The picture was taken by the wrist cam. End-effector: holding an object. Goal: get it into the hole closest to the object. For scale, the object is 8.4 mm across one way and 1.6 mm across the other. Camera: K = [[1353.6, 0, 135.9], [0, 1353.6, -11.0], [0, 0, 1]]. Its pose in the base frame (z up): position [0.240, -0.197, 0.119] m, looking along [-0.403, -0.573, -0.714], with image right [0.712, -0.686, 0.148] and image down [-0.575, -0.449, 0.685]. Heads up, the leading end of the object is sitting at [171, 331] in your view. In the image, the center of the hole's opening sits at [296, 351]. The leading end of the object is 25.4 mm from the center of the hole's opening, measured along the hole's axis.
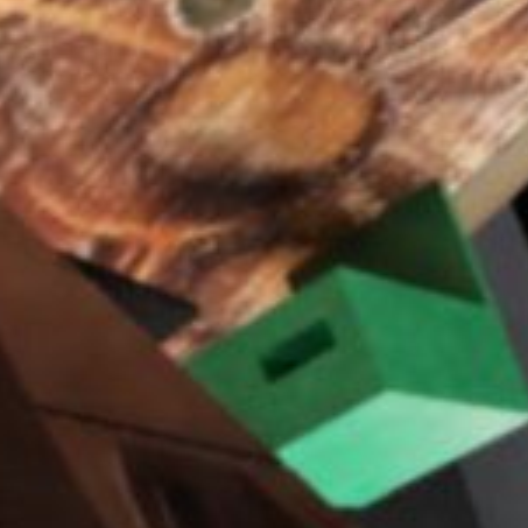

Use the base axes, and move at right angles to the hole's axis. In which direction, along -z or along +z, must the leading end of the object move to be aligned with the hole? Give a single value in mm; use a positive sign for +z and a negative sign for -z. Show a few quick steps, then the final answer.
Move down in the image ≈ -0.4 mm, along [-0.58, -0.17, 0.80]
Move farther from the camera ≈ 1.5 mm, along [-0.82, 0.12, -0.57]
z: -0.4 × 0.8 + 1.5 × -0.57 = -1.2 mm
Answer: -1.2

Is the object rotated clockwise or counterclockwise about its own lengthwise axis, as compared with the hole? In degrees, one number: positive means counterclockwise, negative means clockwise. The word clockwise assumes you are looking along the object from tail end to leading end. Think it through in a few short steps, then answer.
Across its leading end, its midline runs from [143, 355] to [200, 308]
Matched to the hole, that would run from [141, 350] to [201, 313]
So it's rolled about 8° counterclockwise
Answer: +8

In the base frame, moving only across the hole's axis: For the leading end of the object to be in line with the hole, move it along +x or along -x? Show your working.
Move down in the image ≈ -0.4 mm, along [-0.58, -0.17, 0.80]
Move farther from the camera ≈ 1.5 mm, along [-0.82, 0.12, -0.57]
x: -0.4 × -0.58 + 1.5 × -0.82 = -1.0 mm
Answer: -x

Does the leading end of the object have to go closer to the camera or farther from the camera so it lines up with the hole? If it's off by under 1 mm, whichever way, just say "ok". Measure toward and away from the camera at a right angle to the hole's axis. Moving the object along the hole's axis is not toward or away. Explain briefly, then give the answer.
Leading end at [171, 331], hole at [296, 351]
Gap along the axis ≈ 25.4 mm
Pushed straight in, it lands at [306, 356]
Its miss has a component of 10.9 px closer to the camera
Scale that way ≈ 7.2 px/mm
Offset = 10.9 / 7.2 = 1.5 mm
Answer: farther

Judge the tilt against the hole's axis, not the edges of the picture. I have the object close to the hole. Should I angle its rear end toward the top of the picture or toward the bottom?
Bottom

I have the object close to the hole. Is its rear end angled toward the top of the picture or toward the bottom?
Top

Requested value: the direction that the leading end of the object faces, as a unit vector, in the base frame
[-0.02, -1.00, -0.09]

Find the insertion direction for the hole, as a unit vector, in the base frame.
[0.00, -0.98, -0.21]

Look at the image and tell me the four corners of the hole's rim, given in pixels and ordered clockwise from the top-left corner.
[257, 356], [325, 316], [337, 345], [267, 385]

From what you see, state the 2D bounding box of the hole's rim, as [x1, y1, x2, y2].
[257, 316, 337, 385]

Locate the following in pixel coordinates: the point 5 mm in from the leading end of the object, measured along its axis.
[139, 320]

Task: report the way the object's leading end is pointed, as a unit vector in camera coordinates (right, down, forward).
[0.65, 0.40, 0.64]

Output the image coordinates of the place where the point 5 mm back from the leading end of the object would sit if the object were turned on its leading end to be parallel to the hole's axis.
[140, 326]

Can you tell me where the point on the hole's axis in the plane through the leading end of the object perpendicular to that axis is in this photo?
[160, 326]
